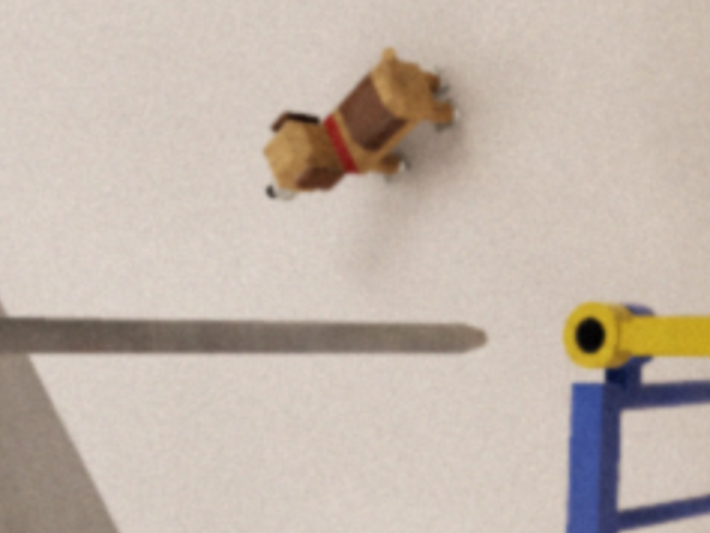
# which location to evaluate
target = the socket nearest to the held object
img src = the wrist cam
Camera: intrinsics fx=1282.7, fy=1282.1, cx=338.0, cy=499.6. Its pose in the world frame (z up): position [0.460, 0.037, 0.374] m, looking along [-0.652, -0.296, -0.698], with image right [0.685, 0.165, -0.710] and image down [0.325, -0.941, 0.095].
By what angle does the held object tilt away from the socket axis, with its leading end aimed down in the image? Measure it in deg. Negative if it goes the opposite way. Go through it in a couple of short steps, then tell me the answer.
Leading end at (482, 338)
50 mm back along its center line: (261, 337)
If it were straight, that would be at (300, 340)
The difference has a component of 3.9 px up in the image
At about 5.67 px/mm, that's 3.9 / 5.67 = 0.7 mm
Its tail end leans asin(0.7 / 50) = 1° that way, so its leading end points down in the image
=> 1
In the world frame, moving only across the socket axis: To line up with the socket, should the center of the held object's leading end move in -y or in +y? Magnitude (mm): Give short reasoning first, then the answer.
Move down in the image ≈ -0.4 mm, along [0.25, -0.97, 0.00]
Move away from the camera ≈ -8.9 mm, along [-0.97, -0.25, 0.00]
y: -0.4 × -0.97 + -8.9 × -0.25 = 2.6 mm
=> 2.6 mm +y
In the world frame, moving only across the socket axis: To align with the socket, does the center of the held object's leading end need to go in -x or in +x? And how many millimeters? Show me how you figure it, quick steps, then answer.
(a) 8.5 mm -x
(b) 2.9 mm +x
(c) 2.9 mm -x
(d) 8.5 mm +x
Move down in the image ≈ -0.4 mm, along [0.25, -0.97, 0.00]
Move away from the camera ≈ -8.9 mm, along [-0.97, -0.25, 0.00]
x: -0.4 × 0.25 + -8.9 × -0.97 = 8.5 mm
=> d
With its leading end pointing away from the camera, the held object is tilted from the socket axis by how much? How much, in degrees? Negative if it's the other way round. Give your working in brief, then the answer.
Leading end at (482, 338)
50 mm back along its center line: (261, 337)
If it were straight, that would be at (300, 340)
The difference has a component of 45.6 px away from the camera
At about 3.78 px/mm, that's 45.6 / 3.78 = 12.1 mm
Its tail end leans asin(12.1 / 50) = 14° that way, so its leading end points towards the camera
=> -14
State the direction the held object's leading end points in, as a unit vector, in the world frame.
[0.24, 0.05, -0.97]
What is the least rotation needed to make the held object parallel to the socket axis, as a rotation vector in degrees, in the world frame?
[-3, 14, 0]
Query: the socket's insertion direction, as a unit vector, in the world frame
[0.00, 0.00, -1.00]
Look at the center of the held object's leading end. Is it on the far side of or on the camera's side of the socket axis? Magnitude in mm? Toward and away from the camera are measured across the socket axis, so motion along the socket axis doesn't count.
8.9 mm to the far side
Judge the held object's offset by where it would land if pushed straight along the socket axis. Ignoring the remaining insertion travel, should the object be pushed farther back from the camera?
No.
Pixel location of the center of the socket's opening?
(589, 335)
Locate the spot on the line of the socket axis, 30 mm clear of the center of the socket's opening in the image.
(500, 336)
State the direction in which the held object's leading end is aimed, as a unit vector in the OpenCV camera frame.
[0.86, -0.06, 0.51]
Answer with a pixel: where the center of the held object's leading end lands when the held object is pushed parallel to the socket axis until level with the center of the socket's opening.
(554, 337)
